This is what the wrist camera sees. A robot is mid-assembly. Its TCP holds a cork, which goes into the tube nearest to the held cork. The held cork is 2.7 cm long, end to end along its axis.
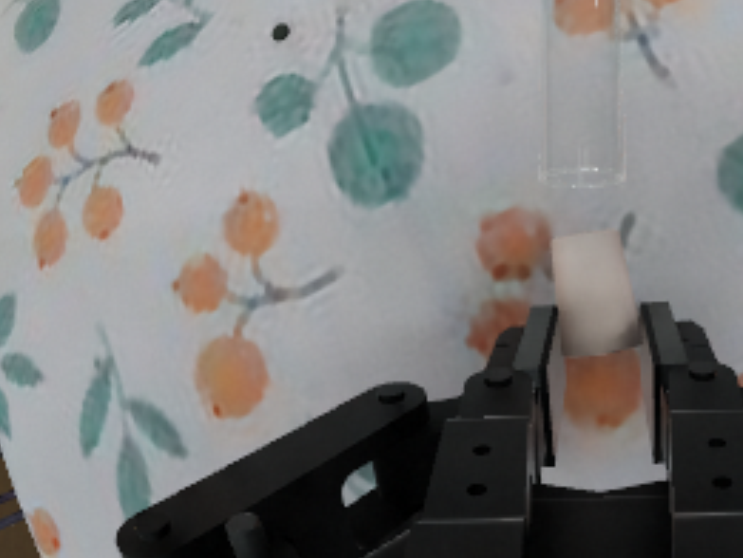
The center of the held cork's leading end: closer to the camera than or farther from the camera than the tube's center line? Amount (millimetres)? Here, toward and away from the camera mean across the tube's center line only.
Can't tell exactly from this view: somewhere between 4 mm closer and 10 mm farther. I'd look again from closer, or from another side.
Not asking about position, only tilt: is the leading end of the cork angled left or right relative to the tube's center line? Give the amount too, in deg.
Left, 8°
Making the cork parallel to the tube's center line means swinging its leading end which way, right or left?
Right
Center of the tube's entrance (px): (582, 180)
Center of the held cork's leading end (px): (584, 234)
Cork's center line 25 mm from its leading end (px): (601, 341)
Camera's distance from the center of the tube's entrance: 15.2 cm
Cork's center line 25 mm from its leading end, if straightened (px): (586, 343)
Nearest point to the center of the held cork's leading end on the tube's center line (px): (583, 231)
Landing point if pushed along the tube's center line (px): (583, 184)
